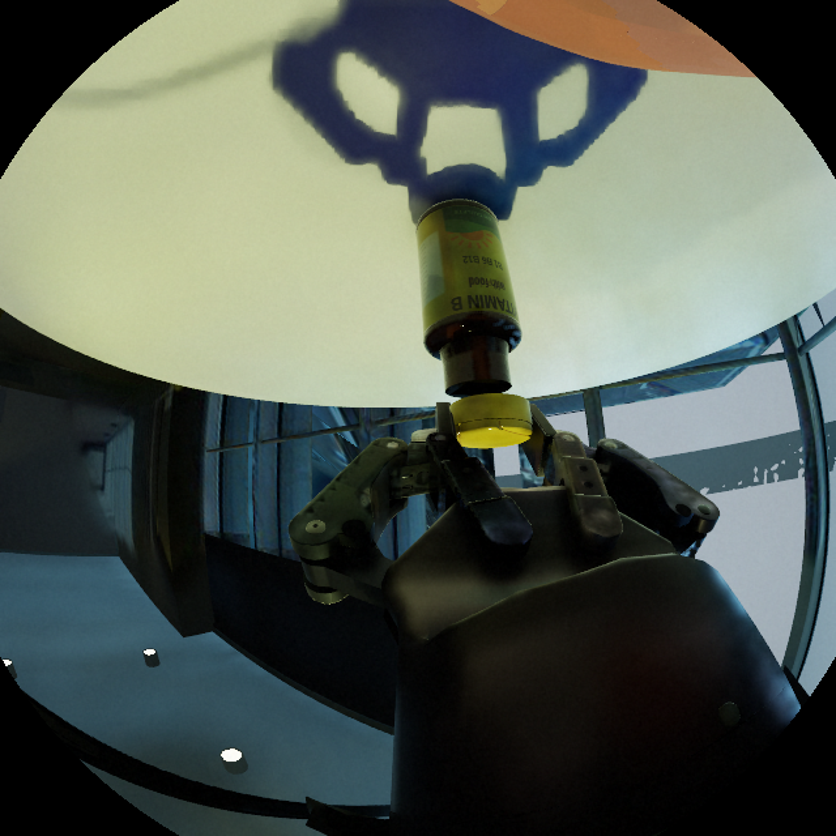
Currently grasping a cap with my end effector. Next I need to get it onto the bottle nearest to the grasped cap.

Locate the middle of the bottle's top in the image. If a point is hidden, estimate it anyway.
(478, 389)

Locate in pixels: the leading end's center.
(489, 407)

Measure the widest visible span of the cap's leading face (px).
80 px

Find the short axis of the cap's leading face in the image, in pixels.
24 px

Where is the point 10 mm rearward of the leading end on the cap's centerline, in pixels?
(490, 427)

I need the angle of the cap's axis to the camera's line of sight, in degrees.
73 degrees

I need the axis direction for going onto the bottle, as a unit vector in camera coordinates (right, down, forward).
[-0.05, -0.98, 0.19]

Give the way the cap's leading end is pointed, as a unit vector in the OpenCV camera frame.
[0.00, -0.96, 0.27]

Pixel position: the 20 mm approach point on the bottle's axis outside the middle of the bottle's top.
(482, 431)

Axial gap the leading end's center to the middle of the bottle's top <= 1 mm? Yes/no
No

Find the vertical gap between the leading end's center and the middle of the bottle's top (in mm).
7.7 mm

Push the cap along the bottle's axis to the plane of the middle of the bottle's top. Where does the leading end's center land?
(487, 391)

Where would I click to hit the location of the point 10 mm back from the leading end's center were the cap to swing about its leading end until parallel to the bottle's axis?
(491, 427)

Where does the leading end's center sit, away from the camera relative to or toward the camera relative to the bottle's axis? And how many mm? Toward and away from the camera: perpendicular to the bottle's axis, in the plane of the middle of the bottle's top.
Hard to tell from this view: somewhere between 2.0 mm toward and 8.0 mm away. A closer look or another angle would help.

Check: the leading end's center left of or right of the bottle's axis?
Right

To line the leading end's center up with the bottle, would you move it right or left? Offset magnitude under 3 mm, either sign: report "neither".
Left

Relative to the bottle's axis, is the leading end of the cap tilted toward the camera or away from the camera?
Away

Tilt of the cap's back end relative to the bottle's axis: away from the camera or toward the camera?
Toward

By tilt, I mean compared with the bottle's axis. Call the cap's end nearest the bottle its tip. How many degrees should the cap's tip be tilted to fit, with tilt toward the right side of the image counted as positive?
-2°

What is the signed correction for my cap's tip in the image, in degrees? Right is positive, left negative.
-2°
